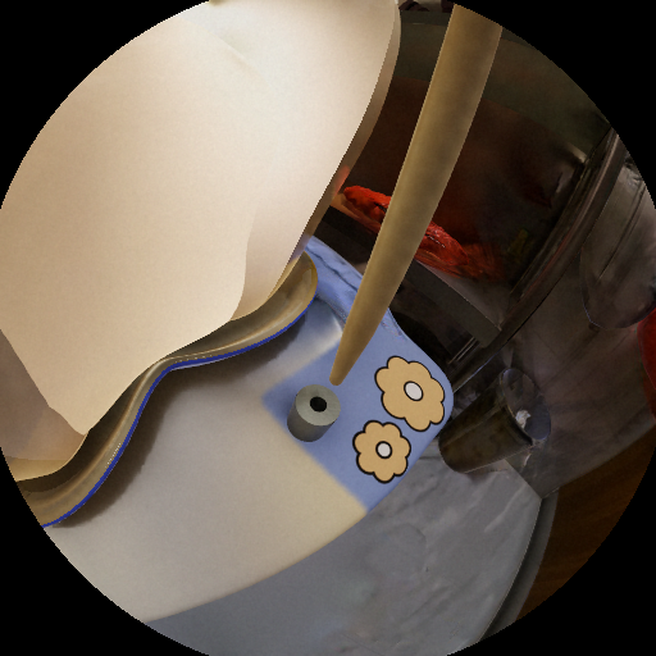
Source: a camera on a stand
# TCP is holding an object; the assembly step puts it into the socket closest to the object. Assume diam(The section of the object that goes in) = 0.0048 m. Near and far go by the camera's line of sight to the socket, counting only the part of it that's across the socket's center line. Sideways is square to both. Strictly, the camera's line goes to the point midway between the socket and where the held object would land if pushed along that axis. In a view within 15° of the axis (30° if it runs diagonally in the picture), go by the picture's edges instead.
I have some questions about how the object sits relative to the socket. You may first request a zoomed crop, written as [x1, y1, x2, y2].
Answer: [280, 300, 420, 440]
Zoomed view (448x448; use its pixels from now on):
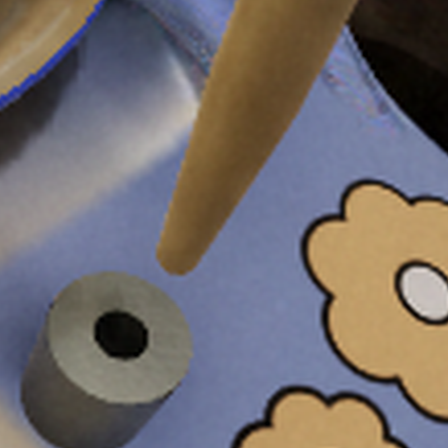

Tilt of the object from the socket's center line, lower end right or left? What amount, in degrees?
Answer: right, 3°

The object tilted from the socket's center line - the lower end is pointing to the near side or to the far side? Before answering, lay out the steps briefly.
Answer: Lower end at (175, 260)
20 mm back along its center line: (246, 108)
If it were straight, that would be at (272, 93)
The difference has a component of 24.1 px to the near side
At about 9.85 px/mm, that's 24.1 / 9.85 = 2.4 mm
Its upper end leans asin(2.4 / 20) = 7° that way, so its lower end points to the far side
Answer: far side
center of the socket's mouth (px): (121, 334)
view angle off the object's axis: 31°
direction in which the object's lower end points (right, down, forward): [-0.20, 0.64, 0.74]
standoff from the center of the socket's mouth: 14.7 mm
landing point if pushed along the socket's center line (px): (127, 338)
